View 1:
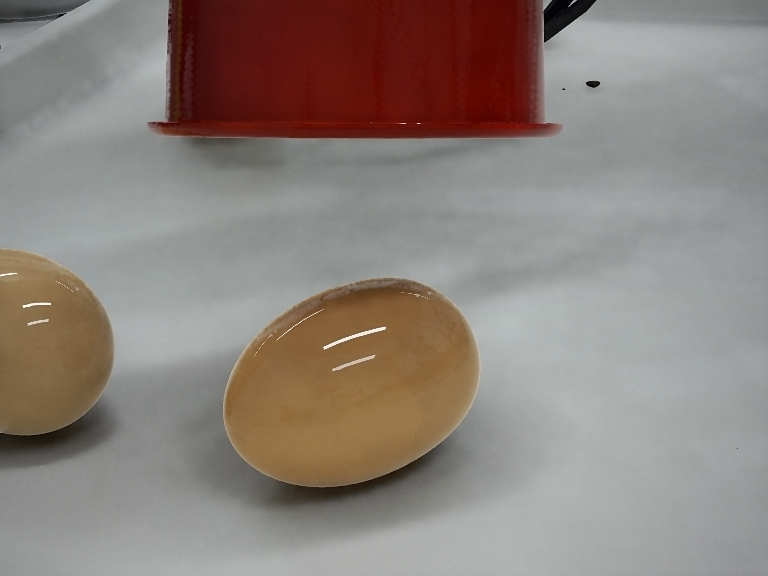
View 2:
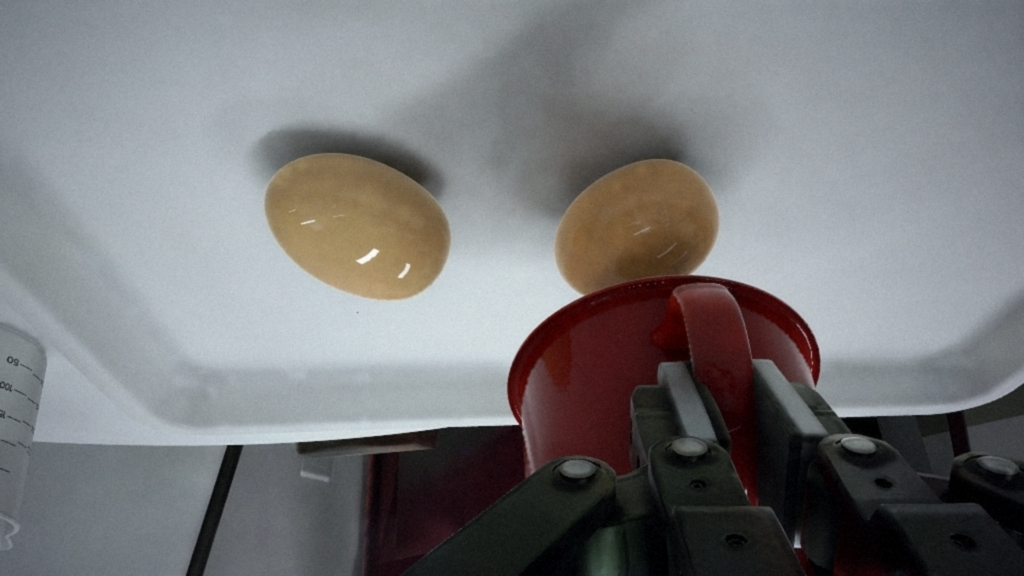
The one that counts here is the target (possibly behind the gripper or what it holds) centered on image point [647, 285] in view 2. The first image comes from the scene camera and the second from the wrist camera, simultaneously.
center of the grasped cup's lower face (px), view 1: [354, 138]
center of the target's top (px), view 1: [362, 290]
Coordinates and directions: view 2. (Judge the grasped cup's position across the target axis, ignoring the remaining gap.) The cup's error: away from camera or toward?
Toward the camera.
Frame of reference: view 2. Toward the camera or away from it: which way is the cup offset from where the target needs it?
Toward
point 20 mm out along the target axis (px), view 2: [654, 340]
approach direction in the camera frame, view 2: [-0.03, -0.87, 0.50]
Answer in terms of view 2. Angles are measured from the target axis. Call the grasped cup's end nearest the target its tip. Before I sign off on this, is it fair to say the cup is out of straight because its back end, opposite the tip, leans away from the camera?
No
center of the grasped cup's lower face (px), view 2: [658, 379]
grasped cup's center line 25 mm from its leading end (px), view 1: [355, 25]
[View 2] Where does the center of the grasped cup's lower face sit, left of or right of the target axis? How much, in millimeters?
left, 0.5 mm
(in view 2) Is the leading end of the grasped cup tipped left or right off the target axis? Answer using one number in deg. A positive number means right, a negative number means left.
-2
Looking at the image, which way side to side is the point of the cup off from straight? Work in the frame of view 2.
Left
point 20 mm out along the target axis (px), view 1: [358, 207]
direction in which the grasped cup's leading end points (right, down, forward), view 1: [-0.01, 0.99, 0.10]
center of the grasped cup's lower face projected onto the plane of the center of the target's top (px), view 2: [644, 280]
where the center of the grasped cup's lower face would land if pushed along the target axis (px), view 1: [360, 283]
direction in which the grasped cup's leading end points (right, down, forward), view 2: [0.00, -0.70, 0.71]
